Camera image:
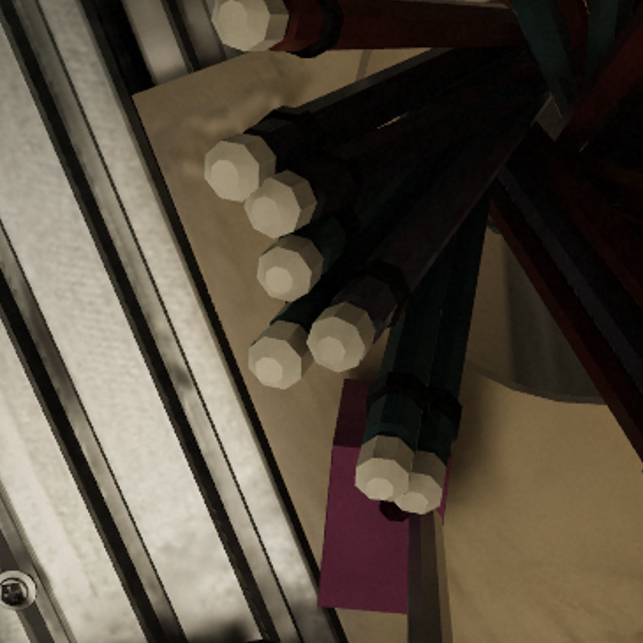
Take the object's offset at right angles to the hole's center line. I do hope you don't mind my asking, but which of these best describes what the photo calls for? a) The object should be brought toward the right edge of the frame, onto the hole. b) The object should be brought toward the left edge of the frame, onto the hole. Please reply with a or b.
b
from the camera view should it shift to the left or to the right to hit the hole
to the left
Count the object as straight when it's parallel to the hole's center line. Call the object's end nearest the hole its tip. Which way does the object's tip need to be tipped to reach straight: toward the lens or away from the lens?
Toward the lens, by 6°.
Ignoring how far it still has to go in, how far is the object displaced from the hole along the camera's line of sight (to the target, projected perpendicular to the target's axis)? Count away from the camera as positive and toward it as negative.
-2.6 mm
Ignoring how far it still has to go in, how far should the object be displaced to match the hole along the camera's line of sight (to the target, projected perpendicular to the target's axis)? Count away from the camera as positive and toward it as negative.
+2.6 mm
